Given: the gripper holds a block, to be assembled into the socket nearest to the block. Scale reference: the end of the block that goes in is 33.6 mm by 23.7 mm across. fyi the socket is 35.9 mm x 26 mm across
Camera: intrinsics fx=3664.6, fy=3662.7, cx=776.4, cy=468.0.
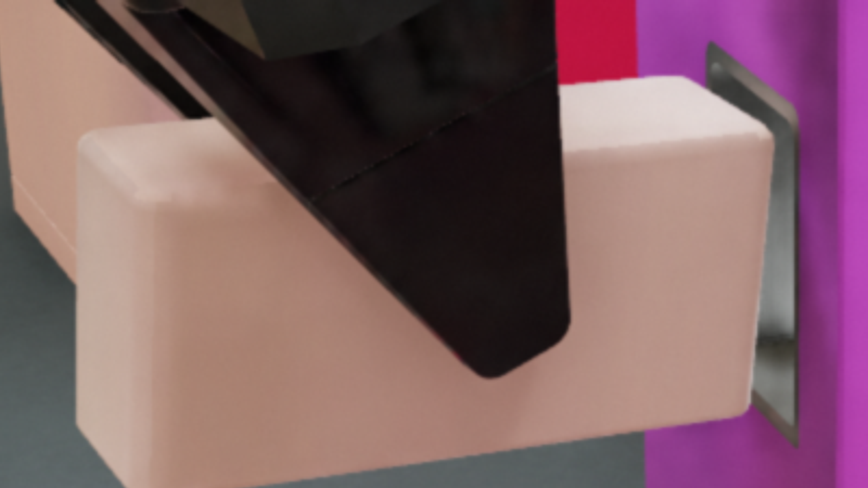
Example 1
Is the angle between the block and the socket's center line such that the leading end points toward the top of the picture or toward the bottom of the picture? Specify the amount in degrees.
down, 1°
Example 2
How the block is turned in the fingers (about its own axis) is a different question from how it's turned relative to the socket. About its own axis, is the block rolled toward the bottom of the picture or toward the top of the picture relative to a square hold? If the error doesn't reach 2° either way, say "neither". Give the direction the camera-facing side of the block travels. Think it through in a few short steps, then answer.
Across its leading end, its midline runs from [712, 381] to [735, 97]
Square in the fingers, that would run from [715, 384] to [731, 95]
So it's rolled about 3° toward the bottom of the picture
So: down
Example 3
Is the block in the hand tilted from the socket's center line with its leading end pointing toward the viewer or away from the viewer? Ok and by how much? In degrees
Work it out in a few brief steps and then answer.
If it were straight, the block would be seen about 72° from end-on
It's seen about 62° from end-on
Its tail end leans 72 - 62 = 10° toward the viewer, so its leading end points away from the viewer
So: away, 10°
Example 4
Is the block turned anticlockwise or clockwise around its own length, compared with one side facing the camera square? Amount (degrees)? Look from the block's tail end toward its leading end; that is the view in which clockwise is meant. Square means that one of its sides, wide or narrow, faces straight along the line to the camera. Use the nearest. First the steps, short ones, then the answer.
Across its leading end, its midline runs from [712, 381] to [735, 97]
Square to the camera, that would run from [740, 392] to [706, 91]
So it's rolled about 23° clockwise
So: clockwise, 23°
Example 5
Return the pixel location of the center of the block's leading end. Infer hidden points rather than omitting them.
[723, 242]
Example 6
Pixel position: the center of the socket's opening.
[752, 242]
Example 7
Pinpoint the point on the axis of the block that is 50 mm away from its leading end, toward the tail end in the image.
[300, 290]
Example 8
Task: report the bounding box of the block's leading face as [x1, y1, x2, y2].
[665, 66, 785, 418]
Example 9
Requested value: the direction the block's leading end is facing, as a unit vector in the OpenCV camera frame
[0.87, -0.13, 0.47]
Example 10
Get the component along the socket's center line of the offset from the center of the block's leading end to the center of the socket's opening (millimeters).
3.3 mm
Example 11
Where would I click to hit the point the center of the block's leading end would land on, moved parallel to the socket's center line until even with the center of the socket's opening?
[751, 238]
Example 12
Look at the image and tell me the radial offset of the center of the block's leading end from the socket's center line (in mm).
0.5 mm
